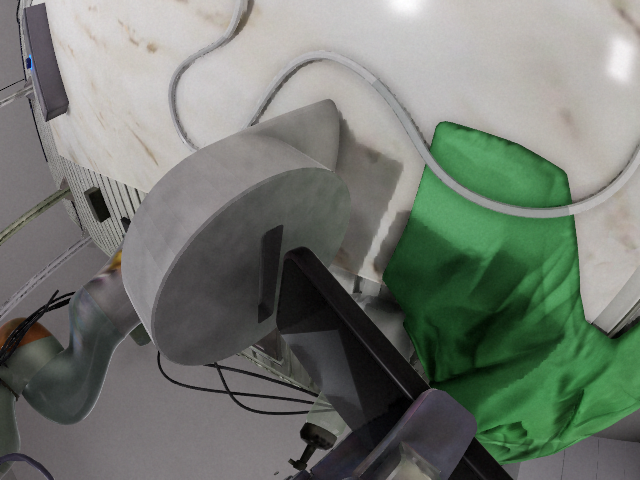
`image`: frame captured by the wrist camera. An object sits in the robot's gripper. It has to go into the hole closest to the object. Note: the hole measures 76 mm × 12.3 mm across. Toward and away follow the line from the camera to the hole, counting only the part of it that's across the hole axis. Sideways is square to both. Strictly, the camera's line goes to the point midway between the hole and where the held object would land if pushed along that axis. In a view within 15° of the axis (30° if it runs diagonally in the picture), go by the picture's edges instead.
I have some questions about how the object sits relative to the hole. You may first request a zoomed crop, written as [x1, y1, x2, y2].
[120, 130, 470, 480]
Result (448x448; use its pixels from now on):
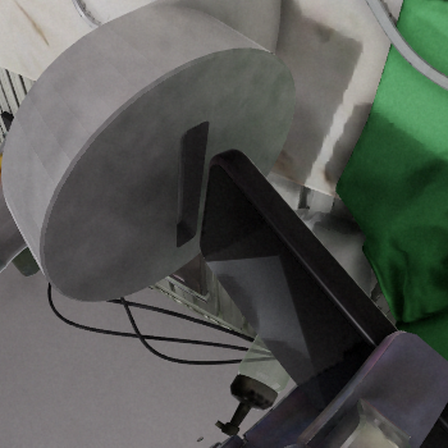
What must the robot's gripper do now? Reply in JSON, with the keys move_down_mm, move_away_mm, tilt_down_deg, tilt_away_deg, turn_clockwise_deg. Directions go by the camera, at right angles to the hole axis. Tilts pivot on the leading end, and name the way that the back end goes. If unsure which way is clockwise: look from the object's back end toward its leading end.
{"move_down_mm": 3.9, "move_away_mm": -2.4, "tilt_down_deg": -9, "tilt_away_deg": 4, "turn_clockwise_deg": 1}
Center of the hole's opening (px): (189, 196)
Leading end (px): (210, 203)
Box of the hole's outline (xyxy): [176, 118, 210, 249]
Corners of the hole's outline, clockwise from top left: (180, 133), (210, 118), (196, 235), (176, 249)
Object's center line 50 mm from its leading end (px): (287, 305)
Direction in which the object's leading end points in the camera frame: [-0.58, -0.65, 0.49]
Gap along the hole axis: 7.6 mm
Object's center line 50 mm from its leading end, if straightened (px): (305, 290)
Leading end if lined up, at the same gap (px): (202, 208)
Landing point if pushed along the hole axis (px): (198, 191)
